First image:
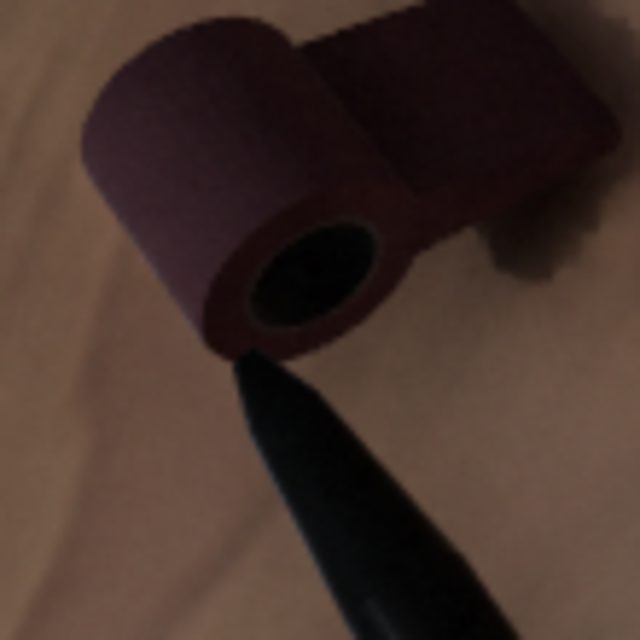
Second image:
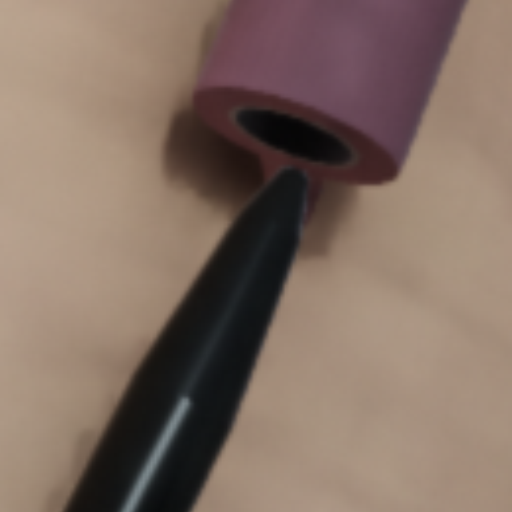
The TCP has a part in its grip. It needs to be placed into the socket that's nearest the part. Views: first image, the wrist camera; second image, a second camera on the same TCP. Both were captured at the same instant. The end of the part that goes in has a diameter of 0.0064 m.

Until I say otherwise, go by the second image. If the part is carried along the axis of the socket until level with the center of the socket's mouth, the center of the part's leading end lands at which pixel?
(319, 112)
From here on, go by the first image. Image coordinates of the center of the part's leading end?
(244, 356)
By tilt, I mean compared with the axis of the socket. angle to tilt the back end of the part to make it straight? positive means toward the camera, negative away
+5°
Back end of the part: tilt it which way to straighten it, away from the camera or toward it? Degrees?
Toward the camera, 5°
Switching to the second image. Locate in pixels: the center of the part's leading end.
(297, 170)
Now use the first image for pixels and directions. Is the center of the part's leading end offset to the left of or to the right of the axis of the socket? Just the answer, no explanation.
Left
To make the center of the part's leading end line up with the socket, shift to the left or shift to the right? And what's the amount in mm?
Right, 6.8 mm
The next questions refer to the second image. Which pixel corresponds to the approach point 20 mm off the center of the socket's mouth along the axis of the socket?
(201, 368)
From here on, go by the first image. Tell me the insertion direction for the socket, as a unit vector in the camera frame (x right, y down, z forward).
[-0.57, -0.69, 0.44]
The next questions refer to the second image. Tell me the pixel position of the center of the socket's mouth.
(293, 136)
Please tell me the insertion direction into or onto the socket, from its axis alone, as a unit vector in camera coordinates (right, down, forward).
[0.40, -0.89, 0.22]
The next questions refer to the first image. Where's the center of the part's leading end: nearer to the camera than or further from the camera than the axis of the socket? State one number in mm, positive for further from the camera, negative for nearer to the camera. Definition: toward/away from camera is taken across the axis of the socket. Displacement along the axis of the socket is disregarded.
-4.3
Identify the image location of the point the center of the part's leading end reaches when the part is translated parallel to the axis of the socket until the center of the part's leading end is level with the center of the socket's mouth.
(208, 305)
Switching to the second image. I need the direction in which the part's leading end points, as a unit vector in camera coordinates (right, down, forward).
[0.47, -0.86, 0.19]
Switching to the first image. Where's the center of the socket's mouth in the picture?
(314, 276)
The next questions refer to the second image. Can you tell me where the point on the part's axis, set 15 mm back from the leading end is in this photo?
(210, 346)
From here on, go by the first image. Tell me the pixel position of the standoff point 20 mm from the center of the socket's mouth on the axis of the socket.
(472, 490)
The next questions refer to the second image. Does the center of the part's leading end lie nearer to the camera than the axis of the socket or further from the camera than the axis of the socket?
Nearer
